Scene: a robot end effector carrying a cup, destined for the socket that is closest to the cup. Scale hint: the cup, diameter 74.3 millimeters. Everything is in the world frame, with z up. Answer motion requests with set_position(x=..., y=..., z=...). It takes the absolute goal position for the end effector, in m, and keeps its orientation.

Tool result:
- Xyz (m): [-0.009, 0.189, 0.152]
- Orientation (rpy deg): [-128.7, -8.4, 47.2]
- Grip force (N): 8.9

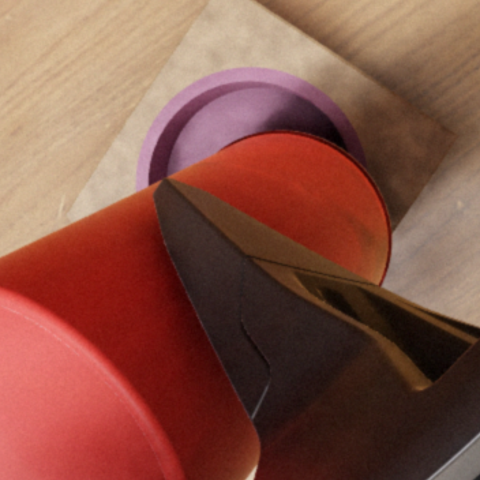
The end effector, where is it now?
[-0.009, 0.189, 0.152]
